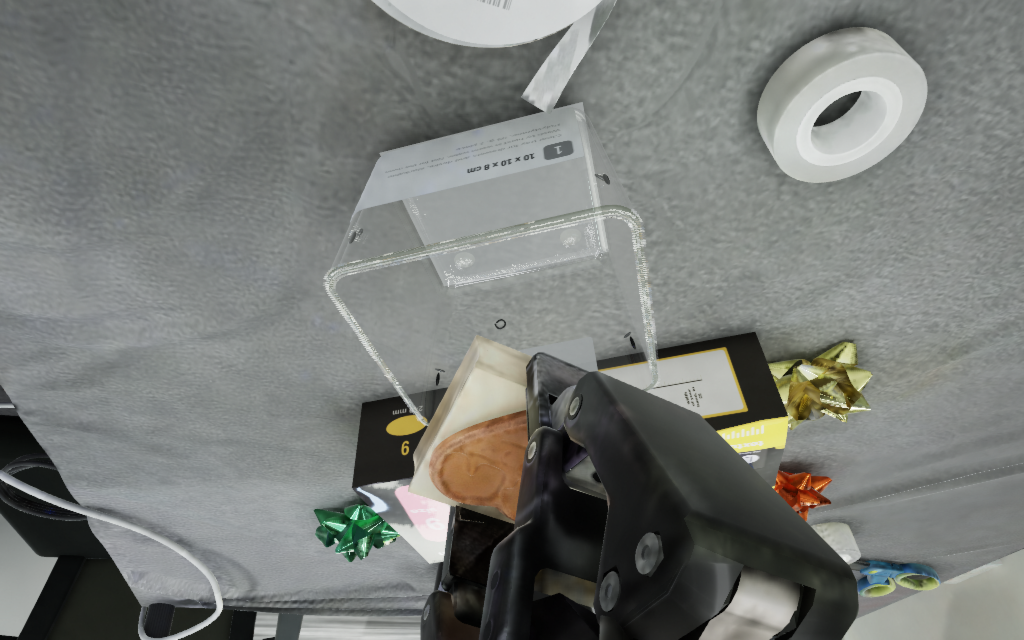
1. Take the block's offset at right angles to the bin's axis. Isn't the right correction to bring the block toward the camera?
Yes

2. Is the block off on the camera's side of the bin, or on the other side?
the other side

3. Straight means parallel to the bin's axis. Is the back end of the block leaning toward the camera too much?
Yes
